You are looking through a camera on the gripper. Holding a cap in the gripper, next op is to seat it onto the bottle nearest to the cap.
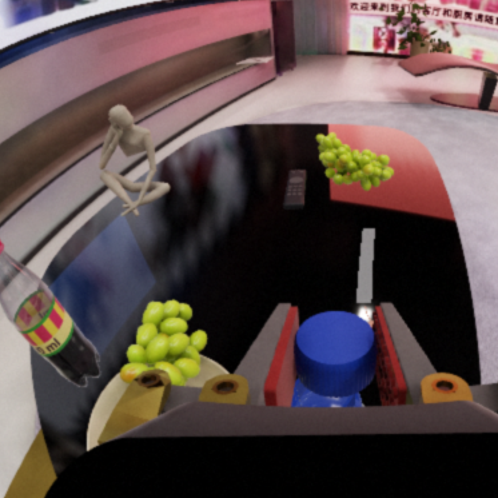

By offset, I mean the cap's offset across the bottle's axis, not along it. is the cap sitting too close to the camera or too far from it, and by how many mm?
too far from the camera, 5 mm
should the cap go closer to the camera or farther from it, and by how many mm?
closer to the camera, 5 mm
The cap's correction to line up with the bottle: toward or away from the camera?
Toward
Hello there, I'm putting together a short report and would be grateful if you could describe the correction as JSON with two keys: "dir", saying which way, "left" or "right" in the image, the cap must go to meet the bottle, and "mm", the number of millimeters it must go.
{"dir": "left", "mm": 6}
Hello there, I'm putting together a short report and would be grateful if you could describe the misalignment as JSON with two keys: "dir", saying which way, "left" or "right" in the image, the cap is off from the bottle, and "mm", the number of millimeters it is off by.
{"dir": "right", "mm": 6}
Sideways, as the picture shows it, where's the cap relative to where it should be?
Too far right
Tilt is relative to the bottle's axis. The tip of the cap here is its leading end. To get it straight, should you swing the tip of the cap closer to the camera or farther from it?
farther
